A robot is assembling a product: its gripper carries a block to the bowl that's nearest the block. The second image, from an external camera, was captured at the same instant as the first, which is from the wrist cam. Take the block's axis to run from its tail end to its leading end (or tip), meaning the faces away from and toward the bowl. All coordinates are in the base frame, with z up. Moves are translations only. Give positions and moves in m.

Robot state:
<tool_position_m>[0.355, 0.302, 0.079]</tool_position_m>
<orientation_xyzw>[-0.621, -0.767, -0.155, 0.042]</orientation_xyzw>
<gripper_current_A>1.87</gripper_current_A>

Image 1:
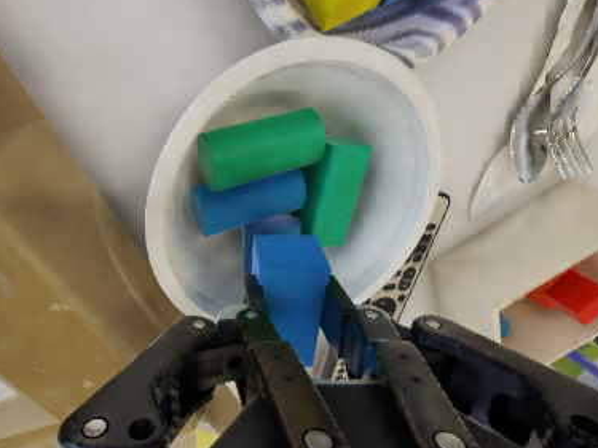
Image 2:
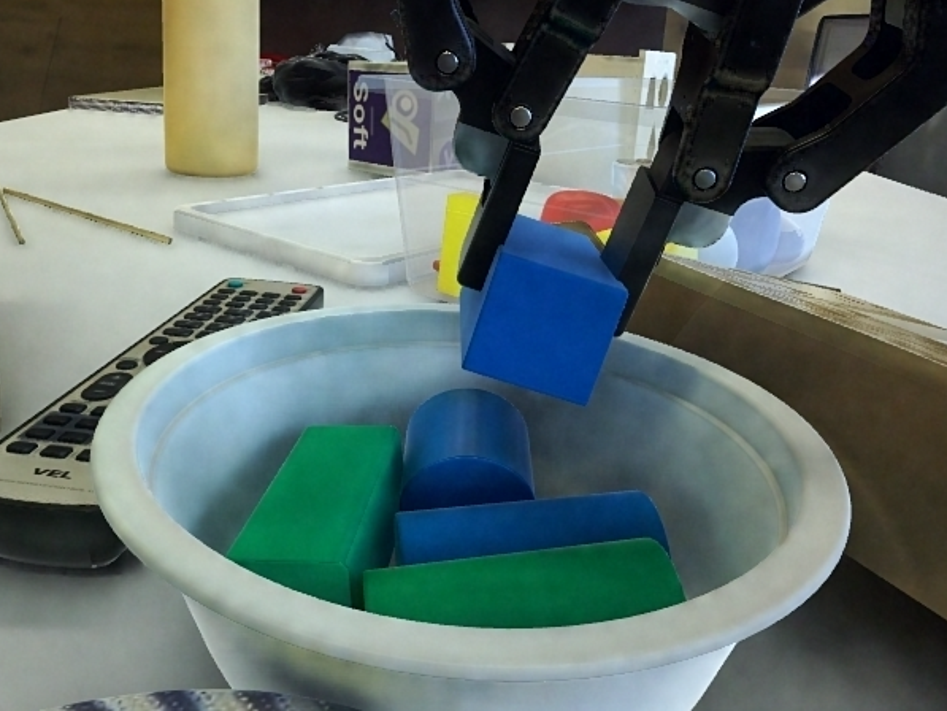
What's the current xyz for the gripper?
[0.355, 0.302, 0.079]
